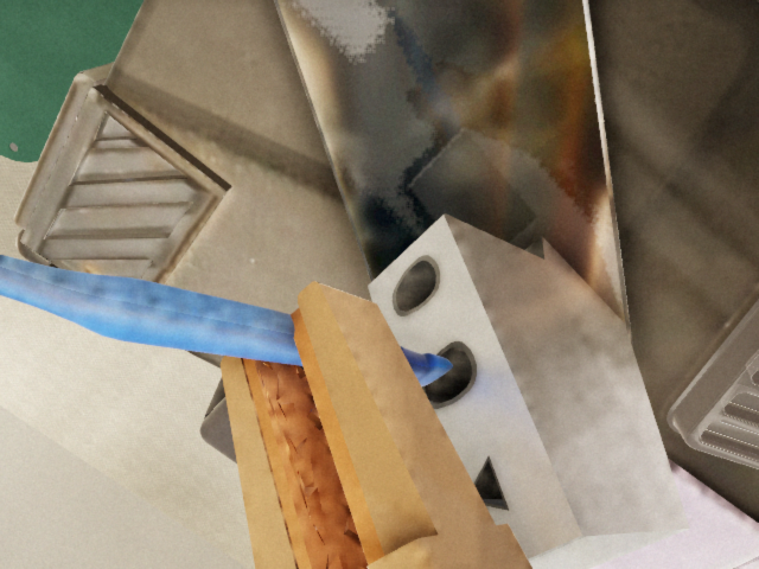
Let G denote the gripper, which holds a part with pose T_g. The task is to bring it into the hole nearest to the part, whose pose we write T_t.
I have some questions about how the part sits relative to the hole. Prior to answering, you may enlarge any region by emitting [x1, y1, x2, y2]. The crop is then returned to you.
[390, 320, 510, 440]
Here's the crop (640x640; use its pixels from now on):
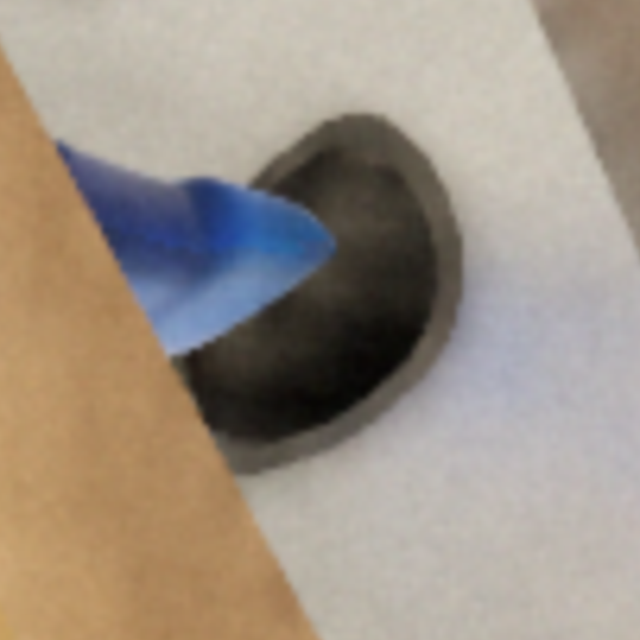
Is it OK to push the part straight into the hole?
No. Tilt the part's rear end 12° farther from the camera, pivoting on its leading end. Then slide it straight in.
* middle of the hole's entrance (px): [303, 299]
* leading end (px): [260, 287]
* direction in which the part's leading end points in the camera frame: [0.60, 0.22, 0.77]
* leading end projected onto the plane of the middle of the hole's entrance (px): [294, 294]
